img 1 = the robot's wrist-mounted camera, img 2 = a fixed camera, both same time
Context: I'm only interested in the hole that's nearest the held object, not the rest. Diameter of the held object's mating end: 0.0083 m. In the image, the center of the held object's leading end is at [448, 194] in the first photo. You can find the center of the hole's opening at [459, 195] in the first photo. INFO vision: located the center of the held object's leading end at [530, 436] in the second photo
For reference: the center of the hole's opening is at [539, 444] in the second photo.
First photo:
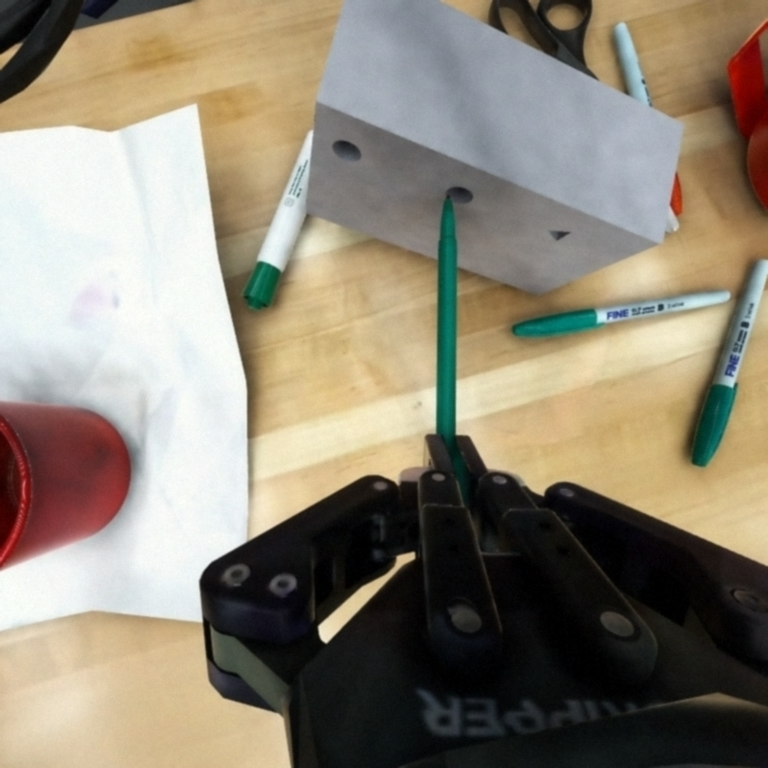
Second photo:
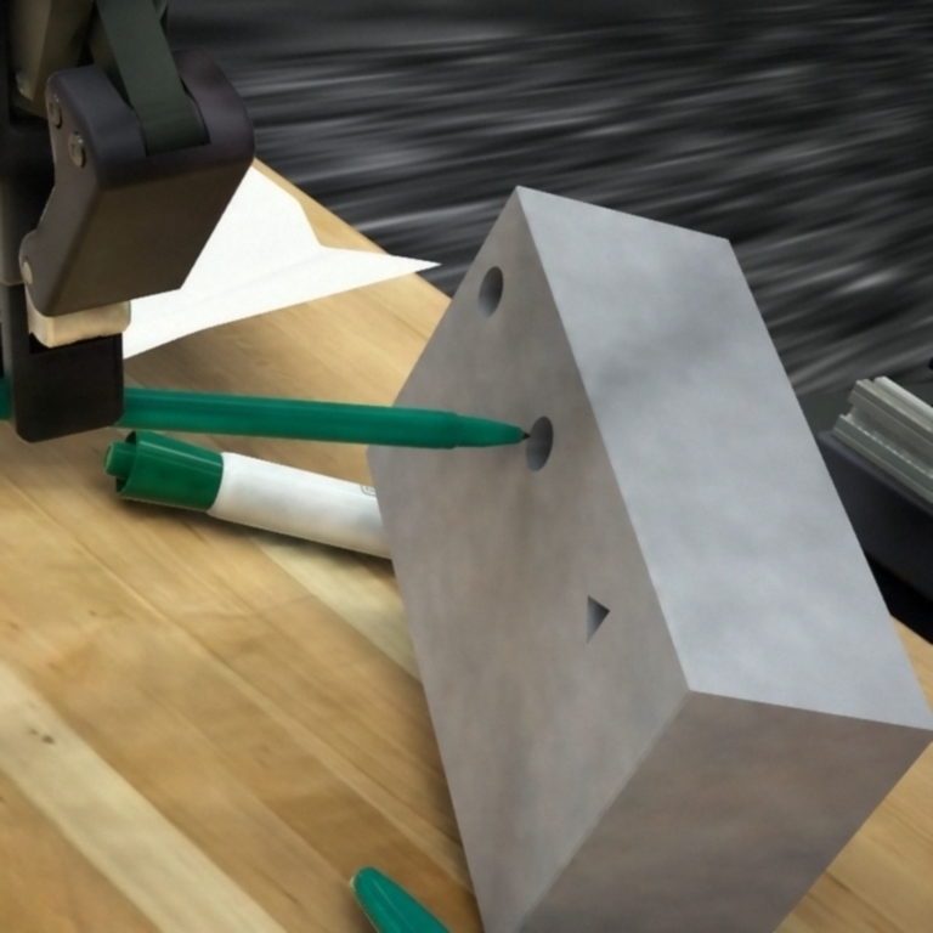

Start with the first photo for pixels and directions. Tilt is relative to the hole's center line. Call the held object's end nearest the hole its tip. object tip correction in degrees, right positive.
12

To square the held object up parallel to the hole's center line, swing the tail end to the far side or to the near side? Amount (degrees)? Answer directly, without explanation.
near side, 2°

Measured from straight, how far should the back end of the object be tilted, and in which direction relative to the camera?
2°, toward the camera

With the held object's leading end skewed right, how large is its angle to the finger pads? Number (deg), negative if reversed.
-1
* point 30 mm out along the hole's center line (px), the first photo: [444, 259]
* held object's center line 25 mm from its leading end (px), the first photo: [447, 249]
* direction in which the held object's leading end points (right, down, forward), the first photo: [0.02, -1.00, 0.08]
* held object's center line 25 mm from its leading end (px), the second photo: [437, 429]
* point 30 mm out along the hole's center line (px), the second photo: [416, 418]
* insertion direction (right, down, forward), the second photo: [0.88, 0.18, 0.43]
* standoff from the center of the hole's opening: 0.2 mm
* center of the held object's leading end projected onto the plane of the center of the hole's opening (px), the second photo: [530, 436]
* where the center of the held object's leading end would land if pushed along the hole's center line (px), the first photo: [448, 194]

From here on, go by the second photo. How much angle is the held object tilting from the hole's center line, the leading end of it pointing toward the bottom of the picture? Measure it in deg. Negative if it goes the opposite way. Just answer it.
-6
